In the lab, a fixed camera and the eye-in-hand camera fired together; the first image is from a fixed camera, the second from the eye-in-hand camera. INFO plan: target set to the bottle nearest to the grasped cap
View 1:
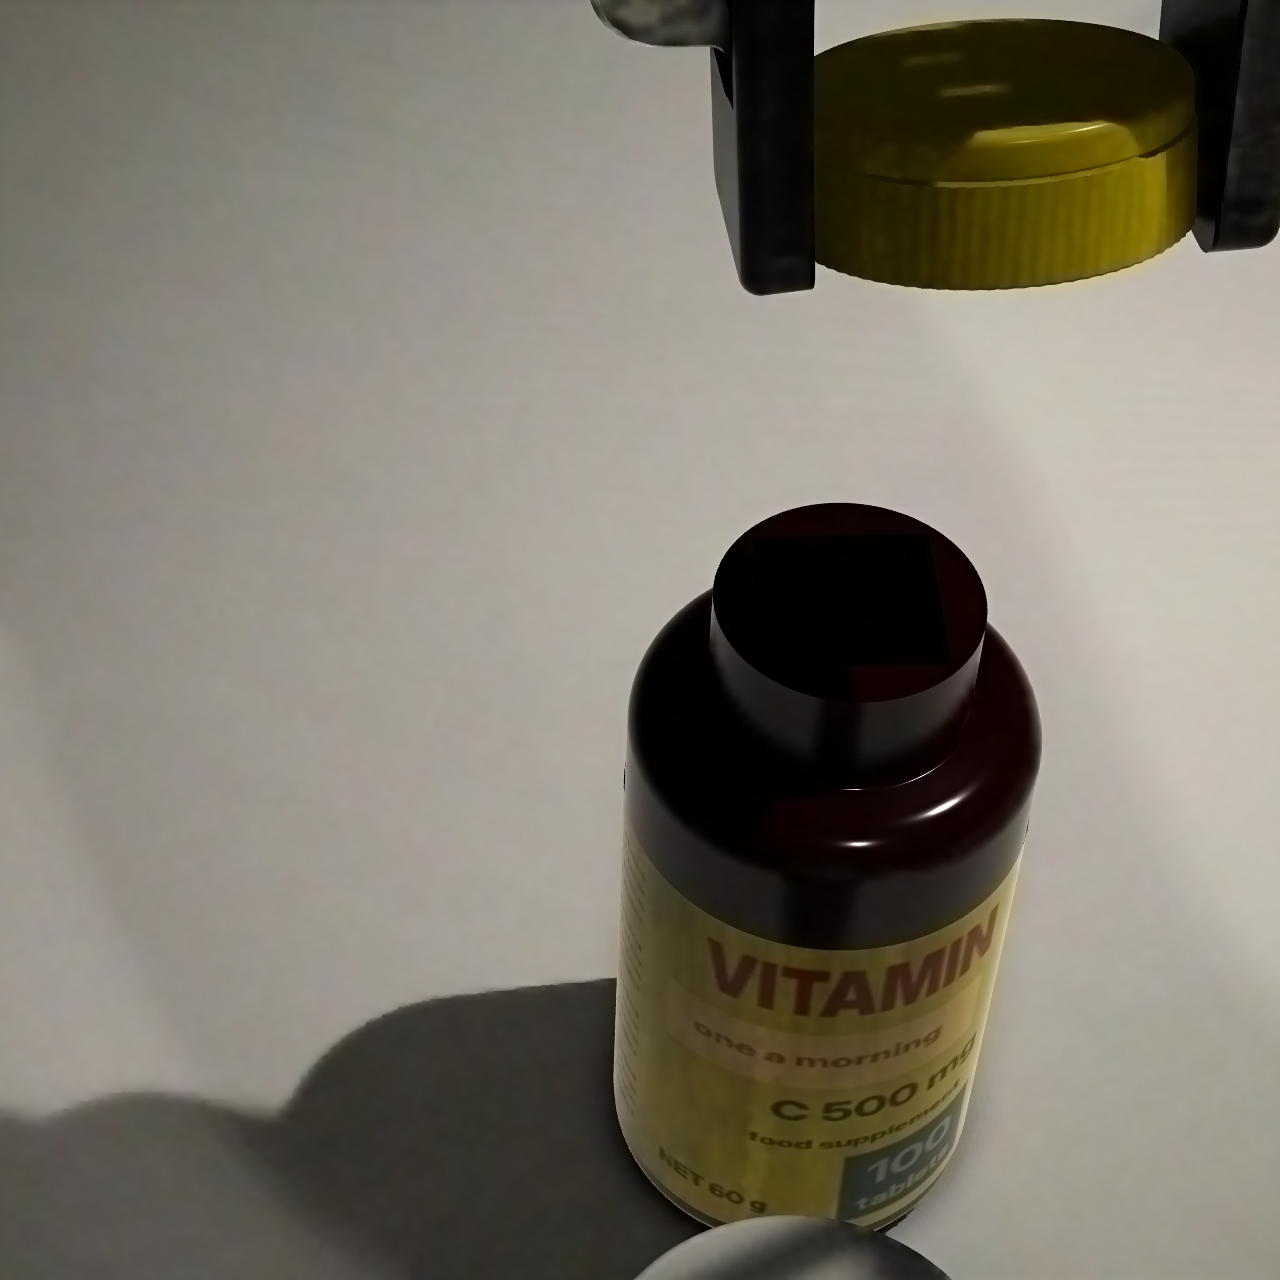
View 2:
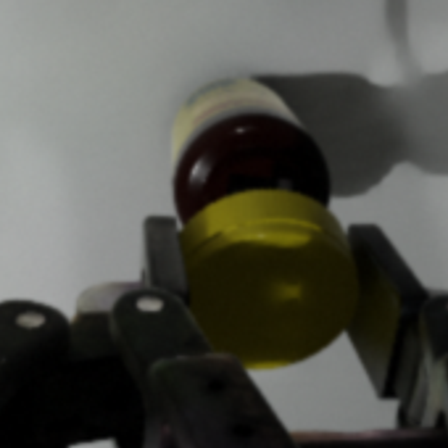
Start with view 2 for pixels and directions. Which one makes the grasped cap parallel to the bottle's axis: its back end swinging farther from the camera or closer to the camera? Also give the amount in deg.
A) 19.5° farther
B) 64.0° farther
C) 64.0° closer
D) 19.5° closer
D
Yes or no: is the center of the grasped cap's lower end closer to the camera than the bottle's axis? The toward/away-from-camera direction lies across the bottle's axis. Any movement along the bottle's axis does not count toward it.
yes
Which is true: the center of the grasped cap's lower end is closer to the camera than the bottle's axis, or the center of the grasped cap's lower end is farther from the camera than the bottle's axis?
closer
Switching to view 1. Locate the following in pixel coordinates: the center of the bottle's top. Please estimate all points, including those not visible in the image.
(850, 599)
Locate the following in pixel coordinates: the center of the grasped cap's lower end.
(988, 216)
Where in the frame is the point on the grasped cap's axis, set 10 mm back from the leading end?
(987, 117)
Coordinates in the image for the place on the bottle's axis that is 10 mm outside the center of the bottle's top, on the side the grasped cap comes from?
(857, 538)
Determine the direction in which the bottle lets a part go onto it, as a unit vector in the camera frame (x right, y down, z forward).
[-0.03, 0.68, 0.74]
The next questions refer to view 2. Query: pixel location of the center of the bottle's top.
(260, 211)
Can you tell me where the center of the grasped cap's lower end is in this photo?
(258, 263)
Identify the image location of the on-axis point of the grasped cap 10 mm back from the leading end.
(265, 294)
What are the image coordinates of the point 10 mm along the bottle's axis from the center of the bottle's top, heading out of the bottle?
(263, 222)
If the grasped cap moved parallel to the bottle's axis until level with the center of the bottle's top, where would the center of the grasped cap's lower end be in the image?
(236, 188)
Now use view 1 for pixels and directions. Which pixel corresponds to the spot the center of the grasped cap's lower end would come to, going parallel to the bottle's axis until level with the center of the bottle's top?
(922, 636)
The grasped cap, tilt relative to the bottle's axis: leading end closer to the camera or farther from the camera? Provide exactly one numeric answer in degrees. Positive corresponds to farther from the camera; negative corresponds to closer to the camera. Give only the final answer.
-17.9
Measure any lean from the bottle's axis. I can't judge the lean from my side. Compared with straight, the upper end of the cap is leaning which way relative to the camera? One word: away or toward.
away
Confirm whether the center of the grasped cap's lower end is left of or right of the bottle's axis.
right
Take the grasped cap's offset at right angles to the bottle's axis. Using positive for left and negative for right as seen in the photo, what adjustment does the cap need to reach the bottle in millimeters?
+9 mm
